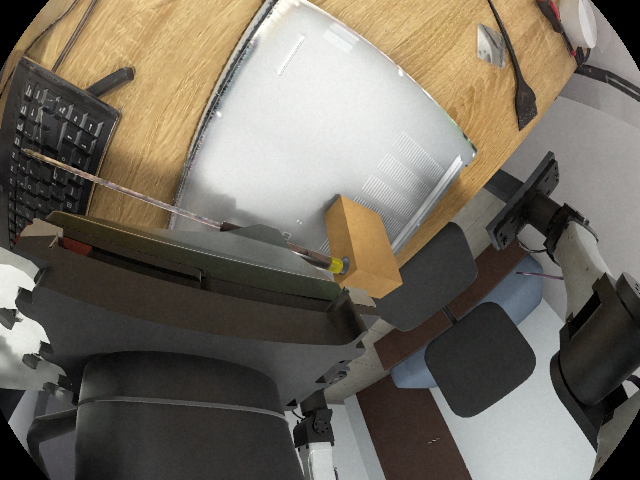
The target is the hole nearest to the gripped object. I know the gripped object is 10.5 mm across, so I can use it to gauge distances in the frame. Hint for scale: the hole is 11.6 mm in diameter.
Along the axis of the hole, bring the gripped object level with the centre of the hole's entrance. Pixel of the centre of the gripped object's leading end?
(345, 268)

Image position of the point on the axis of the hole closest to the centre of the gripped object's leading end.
(338, 264)

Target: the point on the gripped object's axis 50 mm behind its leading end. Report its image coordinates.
(276, 245)

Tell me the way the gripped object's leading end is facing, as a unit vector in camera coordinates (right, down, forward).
[0.82, 0.31, 0.47]

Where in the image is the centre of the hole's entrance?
(343, 265)

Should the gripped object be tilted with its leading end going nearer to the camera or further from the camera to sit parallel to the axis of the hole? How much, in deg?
nearer, 1°

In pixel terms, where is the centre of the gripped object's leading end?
(339, 267)

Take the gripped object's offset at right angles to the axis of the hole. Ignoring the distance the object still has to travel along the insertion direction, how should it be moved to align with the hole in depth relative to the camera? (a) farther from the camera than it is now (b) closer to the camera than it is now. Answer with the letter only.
a

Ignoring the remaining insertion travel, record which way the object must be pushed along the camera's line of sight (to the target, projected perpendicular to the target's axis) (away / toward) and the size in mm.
Away, 3.2 mm

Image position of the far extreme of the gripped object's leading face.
(336, 265)

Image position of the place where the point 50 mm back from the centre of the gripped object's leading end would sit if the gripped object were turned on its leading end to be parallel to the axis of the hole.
(275, 246)
